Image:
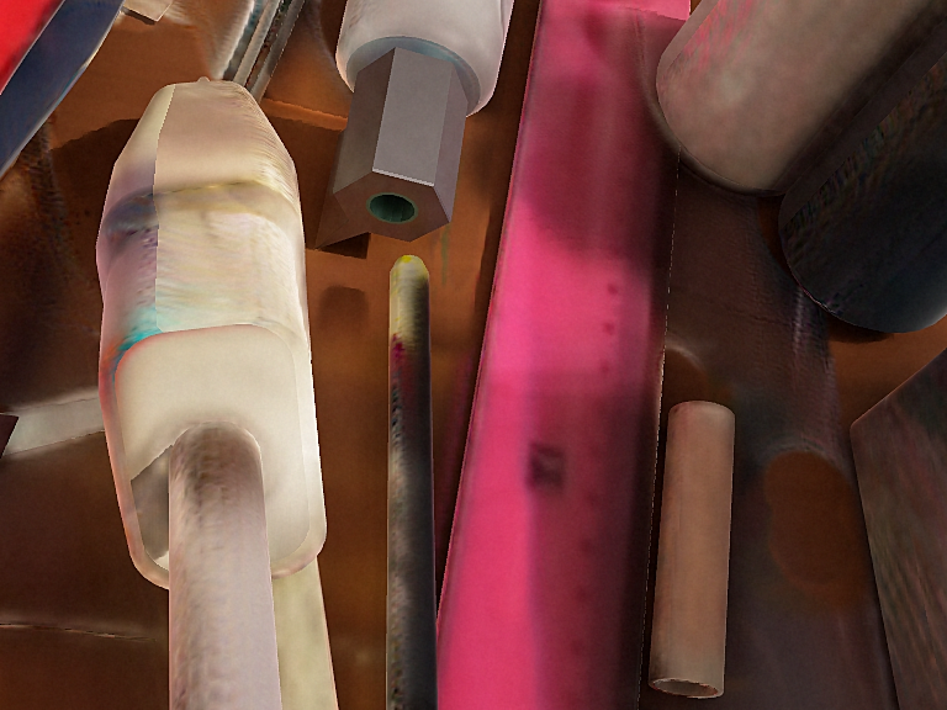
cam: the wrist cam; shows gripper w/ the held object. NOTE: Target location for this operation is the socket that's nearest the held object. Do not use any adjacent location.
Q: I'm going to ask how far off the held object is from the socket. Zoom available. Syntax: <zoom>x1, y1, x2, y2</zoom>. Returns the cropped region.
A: <zoom>330, 130, 560, 360</zoom>
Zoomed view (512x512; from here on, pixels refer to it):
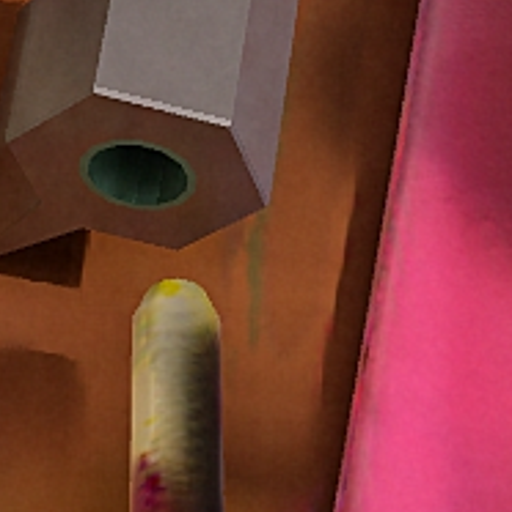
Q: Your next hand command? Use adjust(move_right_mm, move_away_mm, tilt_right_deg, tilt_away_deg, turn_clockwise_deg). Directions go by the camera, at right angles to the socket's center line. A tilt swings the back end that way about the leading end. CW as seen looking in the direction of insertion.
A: adjust(-5.5, -7.7, -7, 10, 0)
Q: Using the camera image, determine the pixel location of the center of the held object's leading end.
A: (176, 299)
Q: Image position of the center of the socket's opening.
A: (137, 175)
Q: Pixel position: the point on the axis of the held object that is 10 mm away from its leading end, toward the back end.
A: (176, 381)
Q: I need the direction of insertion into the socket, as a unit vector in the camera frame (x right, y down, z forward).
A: [0.11, -0.88, 0.47]
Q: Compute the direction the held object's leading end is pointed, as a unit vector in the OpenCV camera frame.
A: [-0.04, -0.80, 0.60]
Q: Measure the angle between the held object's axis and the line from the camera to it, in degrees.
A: 49
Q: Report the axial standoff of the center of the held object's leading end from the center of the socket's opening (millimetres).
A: 8.0
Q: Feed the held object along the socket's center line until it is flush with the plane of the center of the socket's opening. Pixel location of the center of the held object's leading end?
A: (187, 230)
